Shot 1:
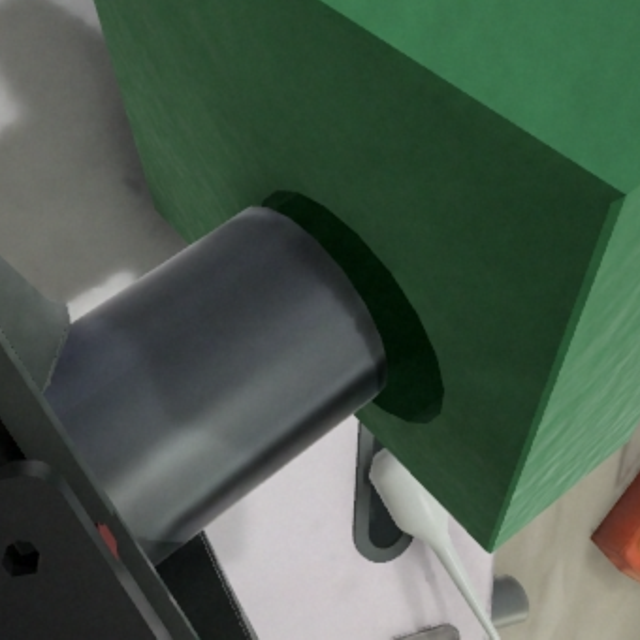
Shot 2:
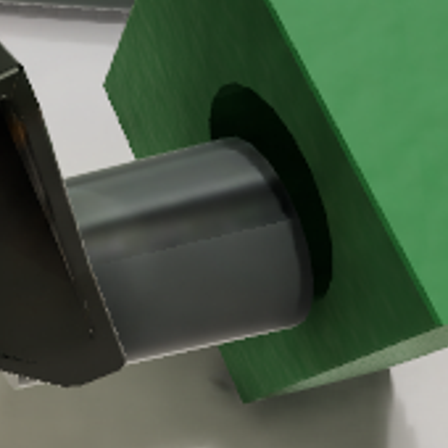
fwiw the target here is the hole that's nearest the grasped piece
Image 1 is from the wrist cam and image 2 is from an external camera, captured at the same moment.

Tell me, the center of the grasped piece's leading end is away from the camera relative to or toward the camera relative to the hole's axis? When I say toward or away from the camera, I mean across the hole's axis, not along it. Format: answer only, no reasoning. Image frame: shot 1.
Away
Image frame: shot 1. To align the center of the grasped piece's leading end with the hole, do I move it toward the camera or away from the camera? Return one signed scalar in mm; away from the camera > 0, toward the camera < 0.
-8.9
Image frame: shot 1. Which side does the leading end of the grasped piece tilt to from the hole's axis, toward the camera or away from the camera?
Away
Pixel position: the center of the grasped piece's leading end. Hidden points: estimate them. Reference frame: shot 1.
(306, 303)
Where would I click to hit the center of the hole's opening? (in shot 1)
(343, 309)
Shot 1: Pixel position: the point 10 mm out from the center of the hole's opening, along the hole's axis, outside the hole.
(297, 341)
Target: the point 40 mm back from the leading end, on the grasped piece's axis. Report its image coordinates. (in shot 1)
(125, 432)
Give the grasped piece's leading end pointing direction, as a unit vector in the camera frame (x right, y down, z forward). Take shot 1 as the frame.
[0.80, -0.54, 0.26]
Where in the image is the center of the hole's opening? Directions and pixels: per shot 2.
(265, 192)
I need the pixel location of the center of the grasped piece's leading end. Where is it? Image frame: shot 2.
(257, 230)
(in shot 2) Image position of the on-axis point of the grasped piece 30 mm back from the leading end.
(111, 265)
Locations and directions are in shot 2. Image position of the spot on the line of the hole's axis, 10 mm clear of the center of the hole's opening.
(215, 206)
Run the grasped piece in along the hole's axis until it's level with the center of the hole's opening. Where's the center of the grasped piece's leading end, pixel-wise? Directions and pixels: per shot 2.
(265, 228)
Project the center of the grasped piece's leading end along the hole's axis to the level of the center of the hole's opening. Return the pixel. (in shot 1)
(313, 298)
